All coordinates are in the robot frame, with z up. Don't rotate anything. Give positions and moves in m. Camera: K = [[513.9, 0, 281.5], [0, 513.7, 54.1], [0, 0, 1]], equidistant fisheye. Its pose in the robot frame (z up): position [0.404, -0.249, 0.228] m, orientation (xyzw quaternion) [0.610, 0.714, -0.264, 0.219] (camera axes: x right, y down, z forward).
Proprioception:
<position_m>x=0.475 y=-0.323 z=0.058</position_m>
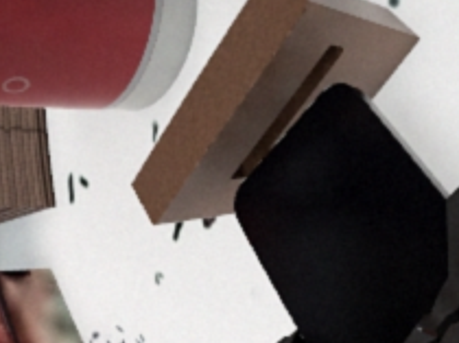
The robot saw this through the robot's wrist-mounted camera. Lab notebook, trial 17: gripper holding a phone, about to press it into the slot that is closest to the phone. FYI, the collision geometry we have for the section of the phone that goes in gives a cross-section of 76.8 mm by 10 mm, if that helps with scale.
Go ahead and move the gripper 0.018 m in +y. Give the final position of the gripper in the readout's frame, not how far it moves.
x=0.475 y=-0.305 z=0.058
